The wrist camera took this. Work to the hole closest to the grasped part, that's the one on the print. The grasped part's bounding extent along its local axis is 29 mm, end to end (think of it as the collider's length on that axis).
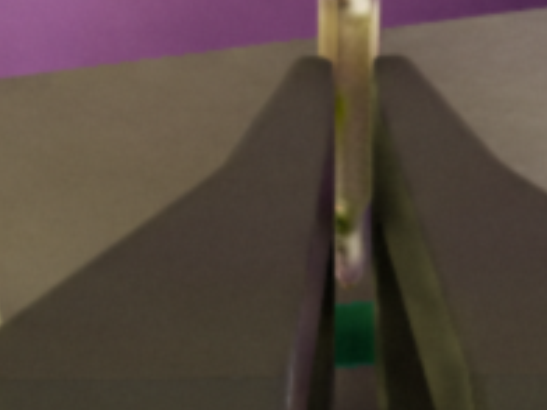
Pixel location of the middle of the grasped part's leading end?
(349, 284)
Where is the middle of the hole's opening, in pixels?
(353, 334)
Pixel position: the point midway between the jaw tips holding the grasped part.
(351, 118)
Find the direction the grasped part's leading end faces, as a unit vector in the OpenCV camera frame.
[-0.01, 0.84, 0.55]
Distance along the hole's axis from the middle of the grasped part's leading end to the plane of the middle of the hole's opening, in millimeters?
3.9 mm
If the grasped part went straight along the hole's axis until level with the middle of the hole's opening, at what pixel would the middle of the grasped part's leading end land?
(347, 317)
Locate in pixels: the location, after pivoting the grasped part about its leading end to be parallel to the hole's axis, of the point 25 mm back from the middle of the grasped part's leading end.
(356, 53)
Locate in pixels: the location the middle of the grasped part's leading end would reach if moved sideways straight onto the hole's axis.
(355, 301)
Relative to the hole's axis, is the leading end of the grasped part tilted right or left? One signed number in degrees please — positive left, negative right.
-1
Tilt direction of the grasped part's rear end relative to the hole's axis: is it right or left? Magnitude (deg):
left, 1°
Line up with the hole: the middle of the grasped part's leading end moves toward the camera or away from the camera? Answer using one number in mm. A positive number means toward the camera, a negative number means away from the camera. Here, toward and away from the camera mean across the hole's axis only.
2.0
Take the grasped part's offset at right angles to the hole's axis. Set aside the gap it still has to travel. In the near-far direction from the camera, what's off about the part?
It's too far from the camera.
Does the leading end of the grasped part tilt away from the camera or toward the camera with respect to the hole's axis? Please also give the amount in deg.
toward, 7°
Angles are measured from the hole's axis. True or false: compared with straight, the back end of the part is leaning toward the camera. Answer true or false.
false
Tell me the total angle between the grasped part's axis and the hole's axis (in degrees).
8°
